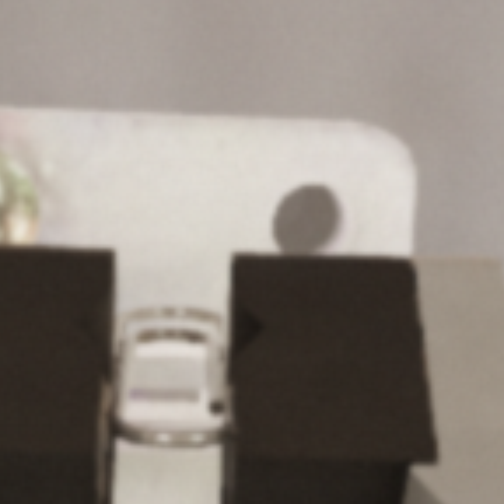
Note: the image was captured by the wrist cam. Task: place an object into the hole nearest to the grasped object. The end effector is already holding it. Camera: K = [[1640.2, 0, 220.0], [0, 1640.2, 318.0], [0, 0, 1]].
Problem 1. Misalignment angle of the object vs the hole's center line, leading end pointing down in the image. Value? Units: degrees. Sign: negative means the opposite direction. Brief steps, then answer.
Leading end at [172, 311]
30 mm back along its center line: [166, 418]
If it were straight, that would be at [217, 412]
The difference has a component of 4.7 px down in the image
At about 19.4 px/mm, that's 4.7 / 19.4 = 0.2 mm
Its rear end leans asin(0.2 / 30) = 0° that way
So: 0

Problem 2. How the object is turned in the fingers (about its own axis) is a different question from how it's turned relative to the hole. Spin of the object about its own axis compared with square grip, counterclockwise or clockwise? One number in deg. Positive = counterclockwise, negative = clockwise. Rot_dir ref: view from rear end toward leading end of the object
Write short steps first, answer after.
Across its leading end, its midline runs from [130, 310] to [215, 312]
Square in the fingers, that would run from [130, 310] to [215, 313]
So it's rolled about 1° counterclockwise
So: 1

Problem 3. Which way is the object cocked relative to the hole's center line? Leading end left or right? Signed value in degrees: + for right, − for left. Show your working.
Leading end at [172, 311]
30 mm back along its center line: [166, 418]
If it were straight, that would be at [217, 412]
The difference has a component of 50.2 px left
At about 19.84 px/mm, that's 50.2 / 19.84 = 2.5 mm
Its rear end leans asin(2.5 / 30) = 5° that way, so its leading end points right
So: 5

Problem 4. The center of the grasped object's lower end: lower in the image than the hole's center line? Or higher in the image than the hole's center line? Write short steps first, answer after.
Leading end at [172, 311], hole at [140, 404]
Gap along the axis ≈ 3.2 mm
Pushed straight in, it lands at [169, 304]
Its miss has a component of 100.0 px up in the image
Scale that way ≈ 13.93 px/mm
Offset = 100.0 / 13.93 = 7.2 mm
So: higher

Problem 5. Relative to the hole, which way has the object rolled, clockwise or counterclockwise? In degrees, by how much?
1° counterclockwise

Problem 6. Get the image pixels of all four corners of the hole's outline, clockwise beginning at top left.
[72, 387], [210, 390], [208, 421], [71, 419]

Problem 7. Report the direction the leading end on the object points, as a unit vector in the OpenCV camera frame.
[-0.02, -0.18, 0.98]

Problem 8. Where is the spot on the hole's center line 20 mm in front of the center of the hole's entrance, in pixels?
[159, 481]
